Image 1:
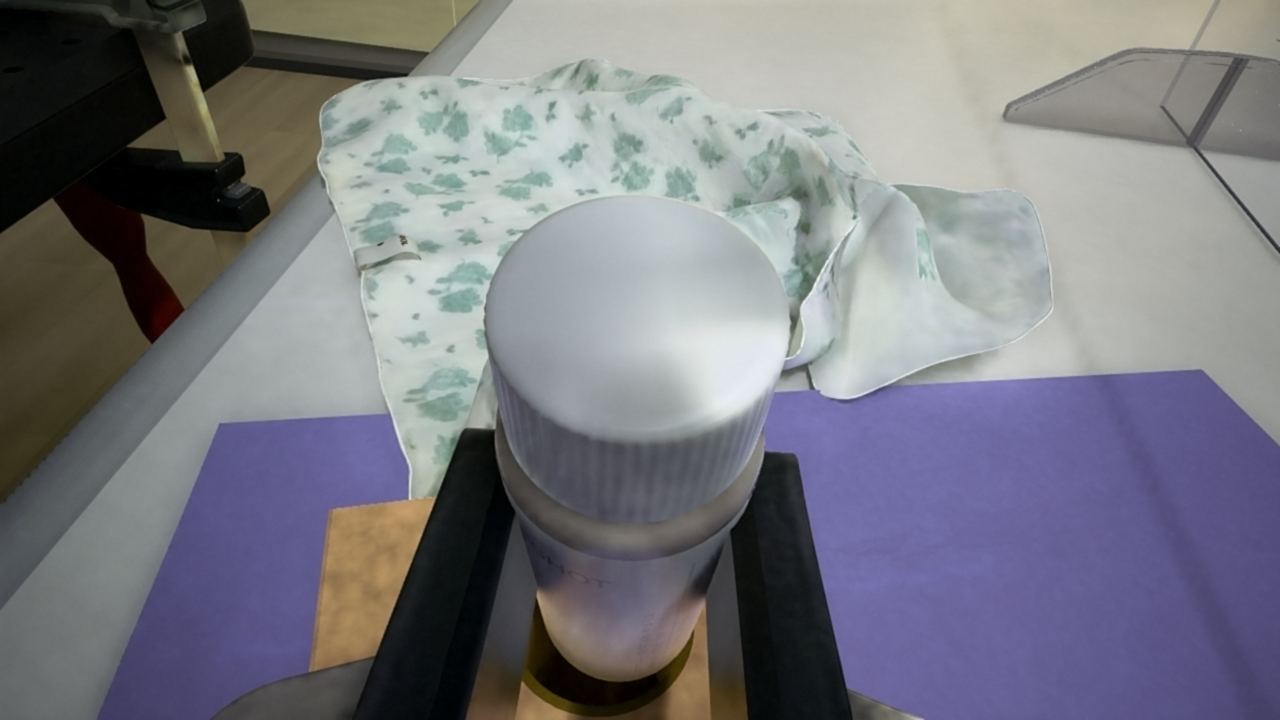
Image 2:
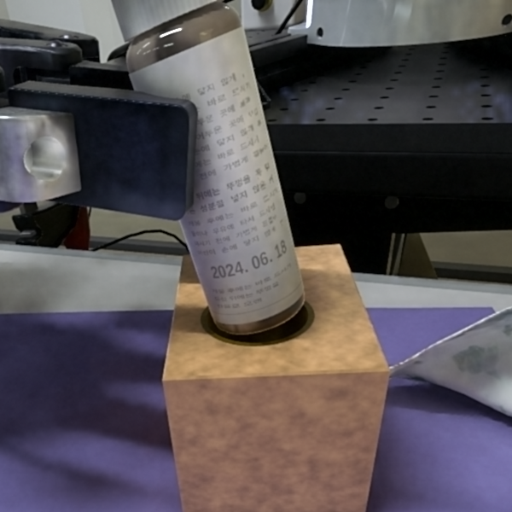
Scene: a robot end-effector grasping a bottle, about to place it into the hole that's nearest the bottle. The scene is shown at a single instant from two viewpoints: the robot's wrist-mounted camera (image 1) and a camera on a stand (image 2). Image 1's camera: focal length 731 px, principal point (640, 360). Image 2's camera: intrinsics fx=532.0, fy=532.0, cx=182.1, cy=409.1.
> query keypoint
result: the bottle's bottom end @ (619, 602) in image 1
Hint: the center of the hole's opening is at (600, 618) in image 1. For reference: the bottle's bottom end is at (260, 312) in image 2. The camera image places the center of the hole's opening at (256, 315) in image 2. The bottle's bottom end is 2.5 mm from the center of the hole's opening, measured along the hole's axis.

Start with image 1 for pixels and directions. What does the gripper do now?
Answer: Swing the bottle's top 14° away from the camera, pivoting on its lower end. Shift the bottle 3 mm left and 2 mm towards the camera. Then guide it straight in.
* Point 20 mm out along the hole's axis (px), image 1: (603, 548)
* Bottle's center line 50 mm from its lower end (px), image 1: (628, 470)
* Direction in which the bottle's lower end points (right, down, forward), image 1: [-0.04, 0.54, 0.84]
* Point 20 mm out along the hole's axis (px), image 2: (255, 242)
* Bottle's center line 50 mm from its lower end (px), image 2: (199, 100)
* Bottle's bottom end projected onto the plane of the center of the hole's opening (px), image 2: (260, 321)
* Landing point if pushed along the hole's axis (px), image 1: (619, 610)
